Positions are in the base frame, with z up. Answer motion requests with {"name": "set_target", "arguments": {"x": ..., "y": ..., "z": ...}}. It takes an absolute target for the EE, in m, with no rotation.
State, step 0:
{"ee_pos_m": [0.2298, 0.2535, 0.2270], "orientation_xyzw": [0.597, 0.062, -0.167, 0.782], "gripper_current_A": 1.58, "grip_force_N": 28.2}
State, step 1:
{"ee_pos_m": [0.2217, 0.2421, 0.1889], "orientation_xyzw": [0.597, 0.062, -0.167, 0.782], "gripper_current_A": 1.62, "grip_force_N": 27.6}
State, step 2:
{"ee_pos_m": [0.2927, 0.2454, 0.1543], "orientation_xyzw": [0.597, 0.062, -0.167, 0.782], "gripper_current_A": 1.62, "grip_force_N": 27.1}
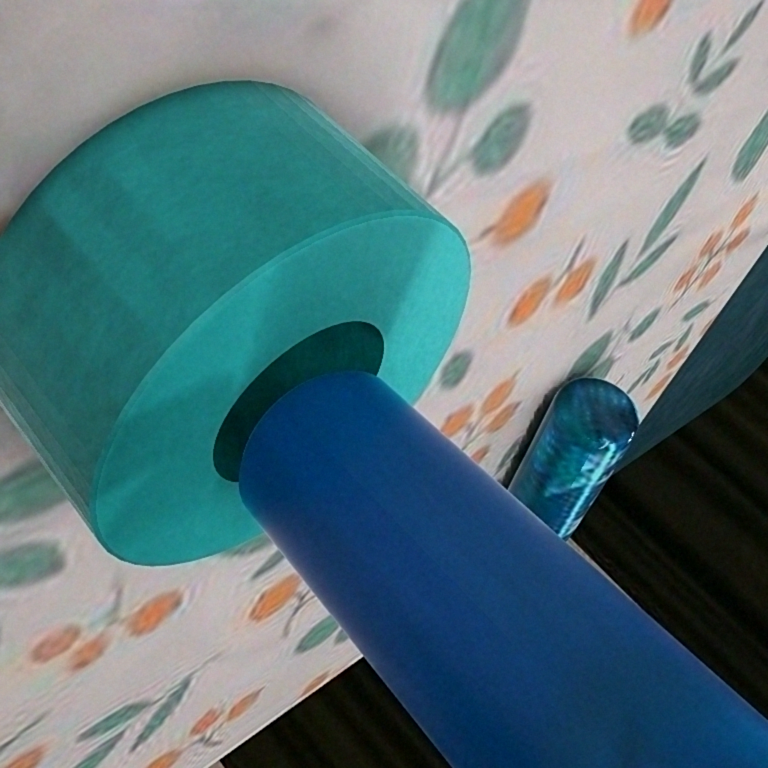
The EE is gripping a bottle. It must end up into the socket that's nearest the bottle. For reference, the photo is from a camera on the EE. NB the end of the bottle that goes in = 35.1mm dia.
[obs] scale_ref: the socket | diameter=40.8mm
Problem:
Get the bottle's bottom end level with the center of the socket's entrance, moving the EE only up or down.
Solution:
{"name": "set_target", "arguments": {"x": 0.2927, "y": 0.2454, "z": 0.1472}}

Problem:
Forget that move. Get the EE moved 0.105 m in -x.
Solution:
{"name": "set_target", "arguments": {"x": 0.1877, "y": 0.2454, "z": 0.1543}}

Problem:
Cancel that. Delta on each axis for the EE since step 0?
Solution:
[0.0629, -0.0081, -0.0727]

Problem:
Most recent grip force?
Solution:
27.1 N
